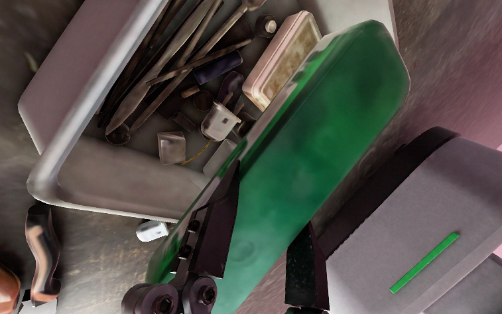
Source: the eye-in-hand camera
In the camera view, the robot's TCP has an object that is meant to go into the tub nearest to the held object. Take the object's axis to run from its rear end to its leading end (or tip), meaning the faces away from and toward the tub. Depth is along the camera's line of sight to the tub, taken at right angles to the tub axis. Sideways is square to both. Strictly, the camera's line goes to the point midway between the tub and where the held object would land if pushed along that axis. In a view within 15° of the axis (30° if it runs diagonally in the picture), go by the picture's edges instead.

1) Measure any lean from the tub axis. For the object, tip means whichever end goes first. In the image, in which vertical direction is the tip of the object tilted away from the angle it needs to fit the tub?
Down
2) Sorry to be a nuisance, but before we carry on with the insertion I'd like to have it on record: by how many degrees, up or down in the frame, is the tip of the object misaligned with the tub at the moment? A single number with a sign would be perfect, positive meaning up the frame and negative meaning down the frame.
-3°
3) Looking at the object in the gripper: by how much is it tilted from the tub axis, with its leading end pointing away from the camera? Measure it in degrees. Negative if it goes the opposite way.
18
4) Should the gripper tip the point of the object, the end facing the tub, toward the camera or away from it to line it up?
Toward the camera
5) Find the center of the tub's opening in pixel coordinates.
[264, 109]
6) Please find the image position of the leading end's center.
[259, 173]
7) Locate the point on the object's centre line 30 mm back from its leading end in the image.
[276, 193]
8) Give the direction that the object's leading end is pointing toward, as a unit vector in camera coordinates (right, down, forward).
[-0.32, -0.34, 0.89]
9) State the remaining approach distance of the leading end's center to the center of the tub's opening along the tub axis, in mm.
29.4 mm
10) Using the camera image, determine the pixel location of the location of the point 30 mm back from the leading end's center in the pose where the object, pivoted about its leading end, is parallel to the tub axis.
[283, 201]
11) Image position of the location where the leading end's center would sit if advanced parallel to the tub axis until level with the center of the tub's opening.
[242, 153]
